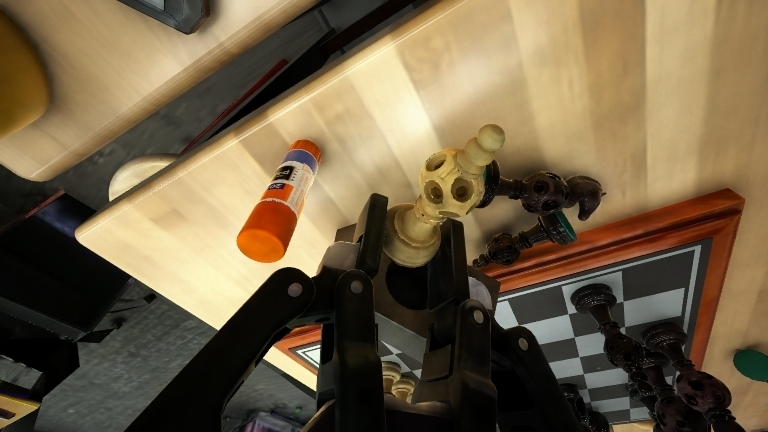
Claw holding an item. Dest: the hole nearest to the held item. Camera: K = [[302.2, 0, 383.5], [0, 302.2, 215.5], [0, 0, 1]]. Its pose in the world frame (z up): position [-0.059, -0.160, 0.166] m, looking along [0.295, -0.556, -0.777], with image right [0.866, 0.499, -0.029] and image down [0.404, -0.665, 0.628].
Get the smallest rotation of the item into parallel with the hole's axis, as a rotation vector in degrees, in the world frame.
[-1, -1, 4]
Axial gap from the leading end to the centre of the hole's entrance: 0.0278 m
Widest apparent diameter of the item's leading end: 65 px
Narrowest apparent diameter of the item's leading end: 54 px
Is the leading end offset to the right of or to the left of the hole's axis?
Left
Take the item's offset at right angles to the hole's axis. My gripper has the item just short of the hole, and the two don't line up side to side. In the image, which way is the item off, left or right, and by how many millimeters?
Left, 12.9 mm
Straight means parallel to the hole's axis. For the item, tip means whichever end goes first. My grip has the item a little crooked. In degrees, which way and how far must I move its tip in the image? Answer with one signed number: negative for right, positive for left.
-4°
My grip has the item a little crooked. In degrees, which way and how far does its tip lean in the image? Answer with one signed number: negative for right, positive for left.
4°
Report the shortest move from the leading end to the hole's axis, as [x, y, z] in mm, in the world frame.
[13.7, 1.8, 6.3]
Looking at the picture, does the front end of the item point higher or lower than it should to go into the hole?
higher
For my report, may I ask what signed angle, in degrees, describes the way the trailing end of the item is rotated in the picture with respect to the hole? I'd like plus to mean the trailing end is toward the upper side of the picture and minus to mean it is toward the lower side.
-2°
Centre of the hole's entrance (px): [414, 280]
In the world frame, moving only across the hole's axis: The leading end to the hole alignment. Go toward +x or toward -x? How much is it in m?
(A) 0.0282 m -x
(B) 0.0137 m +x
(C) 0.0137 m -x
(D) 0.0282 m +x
B
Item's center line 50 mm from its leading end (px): [462, 167]
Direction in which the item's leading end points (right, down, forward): [-0.30, 0.50, 0.81]
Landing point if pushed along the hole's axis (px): [389, 263]
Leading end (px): [405, 237]
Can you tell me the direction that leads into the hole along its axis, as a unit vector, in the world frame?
[0.25, -0.93, -0.28]
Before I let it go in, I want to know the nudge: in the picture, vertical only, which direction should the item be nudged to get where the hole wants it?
Down
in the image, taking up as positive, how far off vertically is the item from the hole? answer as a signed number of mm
+8.0 mm
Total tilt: 4°
